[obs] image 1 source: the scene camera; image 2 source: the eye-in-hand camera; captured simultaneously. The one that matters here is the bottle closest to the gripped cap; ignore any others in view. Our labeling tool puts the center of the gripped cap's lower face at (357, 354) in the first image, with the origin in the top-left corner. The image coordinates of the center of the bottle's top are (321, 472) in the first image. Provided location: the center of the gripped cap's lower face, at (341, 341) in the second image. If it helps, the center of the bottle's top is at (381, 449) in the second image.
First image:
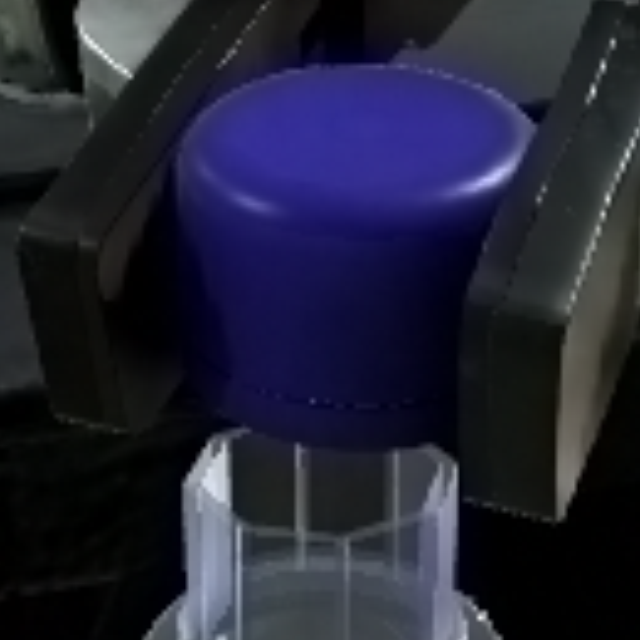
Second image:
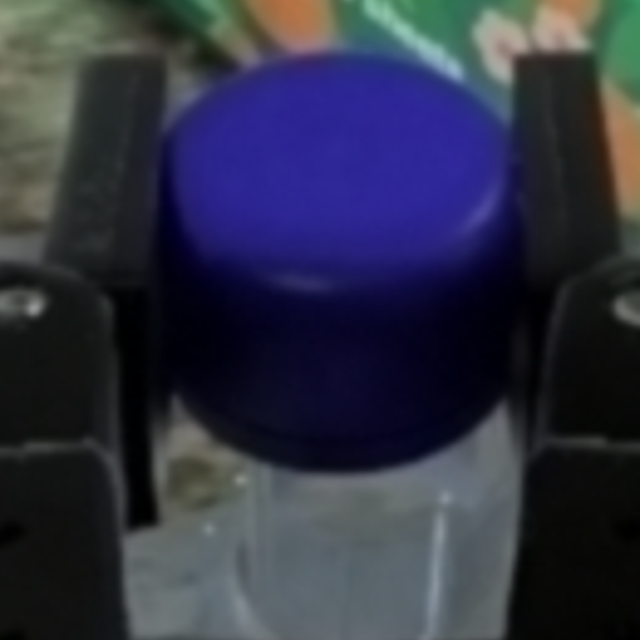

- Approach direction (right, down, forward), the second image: [-0.05, 0.65, 0.76]
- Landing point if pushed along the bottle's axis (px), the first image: (355, 488)
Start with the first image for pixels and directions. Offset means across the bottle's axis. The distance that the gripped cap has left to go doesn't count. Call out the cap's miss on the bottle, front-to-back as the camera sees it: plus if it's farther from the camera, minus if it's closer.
-3 mm
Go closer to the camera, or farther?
Farther.
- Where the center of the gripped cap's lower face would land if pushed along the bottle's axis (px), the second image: (337, 435)
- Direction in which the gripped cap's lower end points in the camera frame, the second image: [0.01, 0.71, 0.70]
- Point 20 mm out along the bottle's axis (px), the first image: (321, 259)
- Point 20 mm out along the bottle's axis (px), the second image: (391, 297)
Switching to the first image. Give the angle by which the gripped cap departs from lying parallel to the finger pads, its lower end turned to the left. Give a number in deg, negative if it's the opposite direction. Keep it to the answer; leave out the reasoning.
1
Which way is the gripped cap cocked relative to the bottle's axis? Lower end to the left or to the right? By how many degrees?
Left, 1°
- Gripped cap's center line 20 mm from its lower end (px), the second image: (336, 156)
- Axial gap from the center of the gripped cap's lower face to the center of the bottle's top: 13 mm
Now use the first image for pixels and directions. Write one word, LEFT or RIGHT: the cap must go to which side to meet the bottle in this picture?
LEFT
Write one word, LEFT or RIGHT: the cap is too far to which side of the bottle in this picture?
RIGHT
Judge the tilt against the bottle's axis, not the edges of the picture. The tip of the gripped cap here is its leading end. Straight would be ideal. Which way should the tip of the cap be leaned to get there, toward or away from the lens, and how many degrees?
Toward the lens, 5°
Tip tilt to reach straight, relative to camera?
5° toward the camera.
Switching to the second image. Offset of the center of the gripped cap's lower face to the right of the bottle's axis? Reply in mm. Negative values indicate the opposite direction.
-4
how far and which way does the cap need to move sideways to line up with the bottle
4 mm right
